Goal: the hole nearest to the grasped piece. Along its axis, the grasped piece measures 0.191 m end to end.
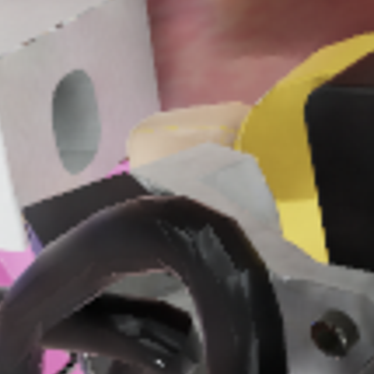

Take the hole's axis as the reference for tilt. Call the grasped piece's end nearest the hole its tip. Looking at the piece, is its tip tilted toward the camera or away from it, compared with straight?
away
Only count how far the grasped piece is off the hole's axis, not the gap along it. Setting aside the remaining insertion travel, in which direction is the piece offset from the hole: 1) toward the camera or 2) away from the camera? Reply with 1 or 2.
2
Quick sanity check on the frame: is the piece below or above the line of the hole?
Below
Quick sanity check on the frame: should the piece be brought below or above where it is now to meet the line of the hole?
Above
